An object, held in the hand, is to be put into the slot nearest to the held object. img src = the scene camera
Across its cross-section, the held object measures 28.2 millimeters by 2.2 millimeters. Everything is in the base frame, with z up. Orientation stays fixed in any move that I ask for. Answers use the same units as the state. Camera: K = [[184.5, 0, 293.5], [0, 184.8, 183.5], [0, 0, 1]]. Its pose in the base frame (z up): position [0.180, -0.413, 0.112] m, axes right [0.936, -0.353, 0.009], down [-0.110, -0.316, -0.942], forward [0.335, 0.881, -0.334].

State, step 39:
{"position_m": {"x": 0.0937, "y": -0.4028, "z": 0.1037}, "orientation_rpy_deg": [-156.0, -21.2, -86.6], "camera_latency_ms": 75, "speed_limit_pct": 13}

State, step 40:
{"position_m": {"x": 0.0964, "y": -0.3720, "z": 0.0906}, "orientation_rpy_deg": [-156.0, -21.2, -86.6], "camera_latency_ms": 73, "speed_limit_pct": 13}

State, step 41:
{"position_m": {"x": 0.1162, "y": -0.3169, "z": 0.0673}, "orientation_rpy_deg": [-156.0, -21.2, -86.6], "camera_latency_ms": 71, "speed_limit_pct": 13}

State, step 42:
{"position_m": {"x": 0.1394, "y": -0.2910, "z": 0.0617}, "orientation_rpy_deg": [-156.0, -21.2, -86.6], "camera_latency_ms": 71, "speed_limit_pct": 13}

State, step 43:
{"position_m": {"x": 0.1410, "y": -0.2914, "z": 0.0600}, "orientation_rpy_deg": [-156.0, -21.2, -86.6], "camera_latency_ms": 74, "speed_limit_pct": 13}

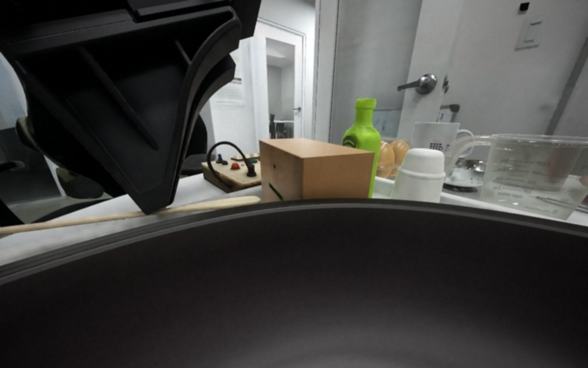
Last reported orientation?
[-156.0, -21.2, -86.6]
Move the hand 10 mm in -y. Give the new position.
{"x": 0.1410, "y": -0.3014, "z": 0.0600}
